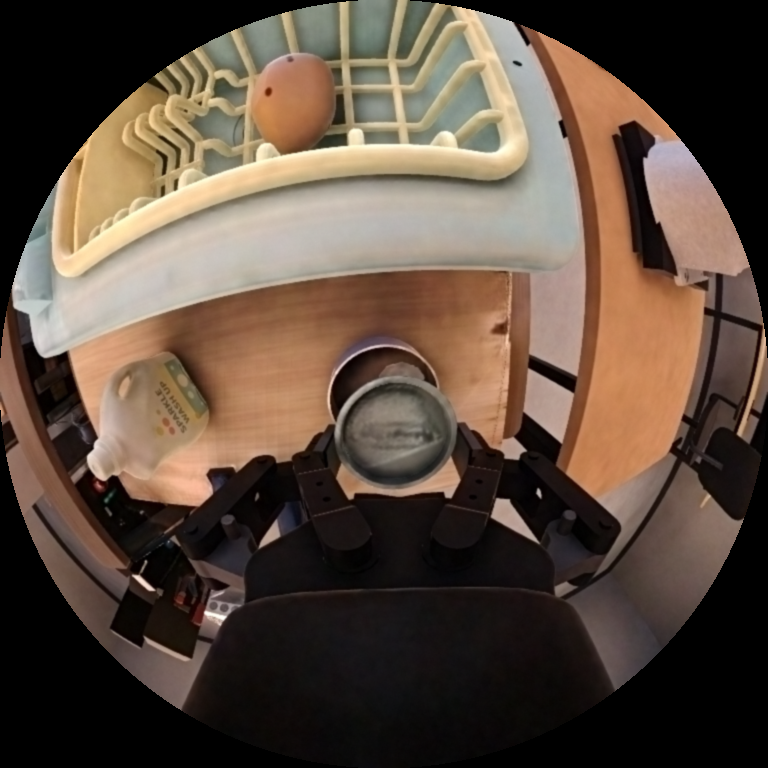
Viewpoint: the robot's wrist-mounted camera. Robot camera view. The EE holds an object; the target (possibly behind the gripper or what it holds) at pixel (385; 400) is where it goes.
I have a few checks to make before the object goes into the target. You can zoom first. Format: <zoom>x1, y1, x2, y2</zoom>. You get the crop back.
<zoom>260, 250, 520, 510</zoom>
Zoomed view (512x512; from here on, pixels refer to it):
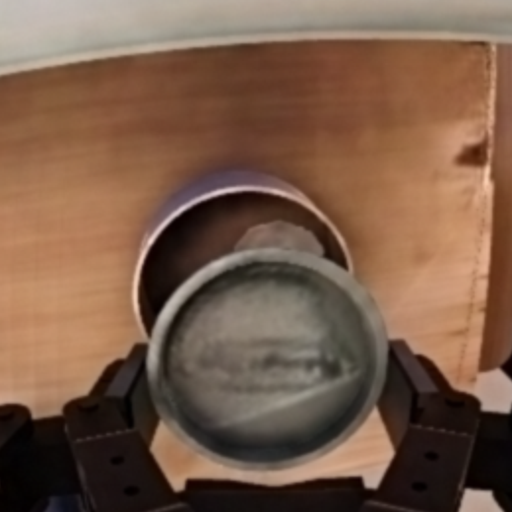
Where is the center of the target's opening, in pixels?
(246, 297)
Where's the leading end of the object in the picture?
(267, 358)
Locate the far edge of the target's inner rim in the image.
(272, 383)
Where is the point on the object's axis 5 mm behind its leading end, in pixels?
(269, 365)
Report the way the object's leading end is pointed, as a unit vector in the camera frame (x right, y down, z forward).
[-0.08, -0.22, 0.97]
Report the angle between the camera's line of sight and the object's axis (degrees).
24
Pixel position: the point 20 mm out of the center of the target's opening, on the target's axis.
(255, 330)
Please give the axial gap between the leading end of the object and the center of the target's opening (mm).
6
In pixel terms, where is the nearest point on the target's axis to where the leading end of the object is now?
(248, 306)
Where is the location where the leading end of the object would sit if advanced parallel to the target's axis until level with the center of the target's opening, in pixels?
(264, 347)
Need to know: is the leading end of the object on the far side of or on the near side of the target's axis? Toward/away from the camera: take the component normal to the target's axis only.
far side
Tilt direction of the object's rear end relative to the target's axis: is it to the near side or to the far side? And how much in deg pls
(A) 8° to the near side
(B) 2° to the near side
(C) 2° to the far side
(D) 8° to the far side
A
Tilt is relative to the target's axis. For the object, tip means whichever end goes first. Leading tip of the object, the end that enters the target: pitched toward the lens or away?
Away
